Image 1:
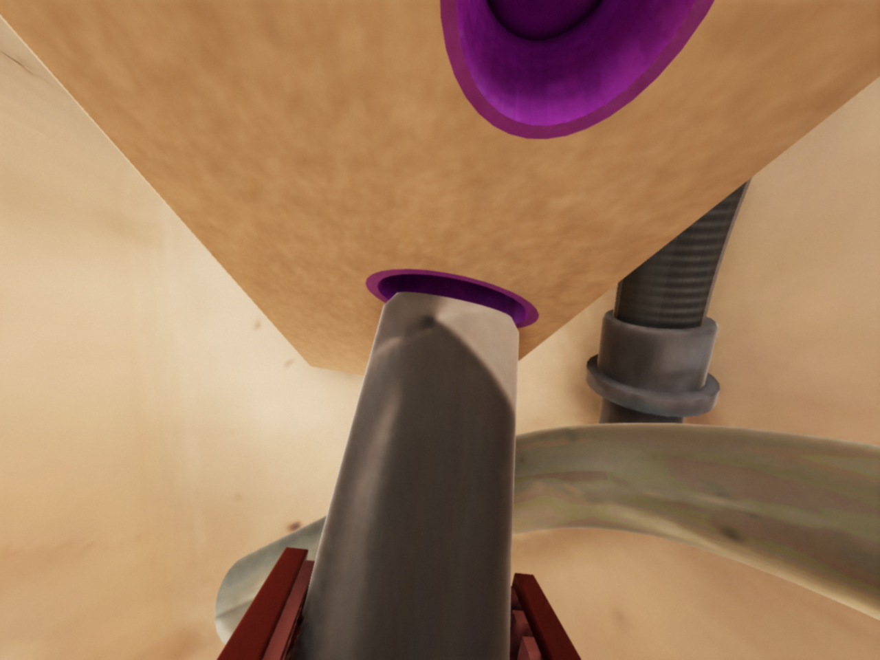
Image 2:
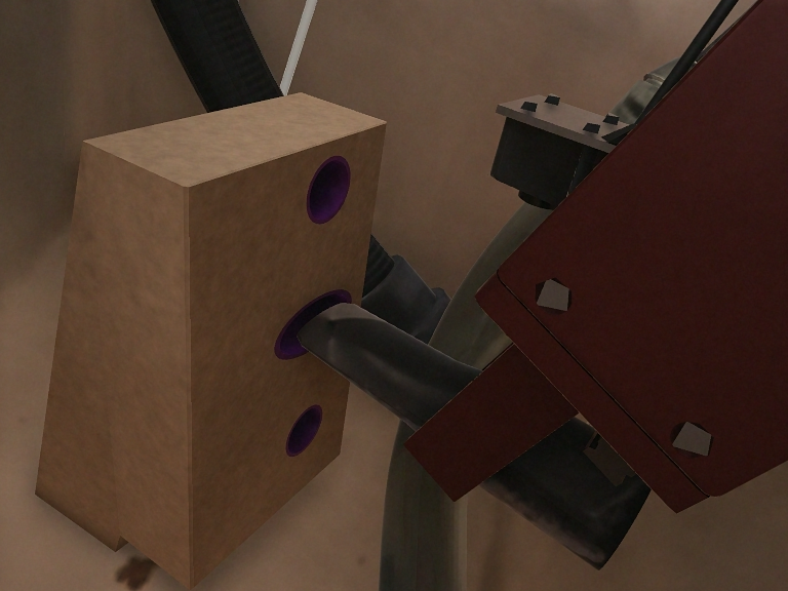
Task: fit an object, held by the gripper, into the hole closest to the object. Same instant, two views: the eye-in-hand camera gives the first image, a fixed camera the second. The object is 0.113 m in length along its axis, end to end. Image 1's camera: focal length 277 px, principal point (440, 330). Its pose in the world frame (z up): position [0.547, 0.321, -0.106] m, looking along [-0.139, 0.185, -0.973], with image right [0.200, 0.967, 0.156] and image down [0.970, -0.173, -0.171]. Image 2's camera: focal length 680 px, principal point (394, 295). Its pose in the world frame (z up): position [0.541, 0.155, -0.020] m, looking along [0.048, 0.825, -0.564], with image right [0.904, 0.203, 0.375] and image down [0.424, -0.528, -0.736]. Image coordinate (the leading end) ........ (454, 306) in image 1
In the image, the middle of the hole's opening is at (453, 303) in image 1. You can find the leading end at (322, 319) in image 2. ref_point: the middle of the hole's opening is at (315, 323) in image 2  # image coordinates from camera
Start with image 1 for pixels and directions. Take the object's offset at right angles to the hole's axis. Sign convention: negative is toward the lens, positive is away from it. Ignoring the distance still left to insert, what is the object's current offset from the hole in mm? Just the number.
-3.0
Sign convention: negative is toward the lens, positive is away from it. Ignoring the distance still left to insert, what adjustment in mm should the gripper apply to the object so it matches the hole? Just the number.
3.0
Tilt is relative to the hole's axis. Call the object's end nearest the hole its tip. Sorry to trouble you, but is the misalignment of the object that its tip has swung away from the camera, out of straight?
No
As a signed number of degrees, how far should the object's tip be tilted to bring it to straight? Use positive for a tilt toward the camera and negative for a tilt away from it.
-7.2°
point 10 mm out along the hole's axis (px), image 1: (448, 340)
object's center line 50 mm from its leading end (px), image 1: (414, 573)
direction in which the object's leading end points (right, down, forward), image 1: [0.15, -0.93, 0.32]
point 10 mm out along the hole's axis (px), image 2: (338, 335)
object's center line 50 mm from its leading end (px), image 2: (444, 398)
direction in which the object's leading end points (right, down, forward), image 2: [-0.81, -0.49, 0.33]
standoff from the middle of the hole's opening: 2.7 mm
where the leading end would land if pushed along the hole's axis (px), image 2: (316, 316)
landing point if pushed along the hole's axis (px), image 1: (456, 296)
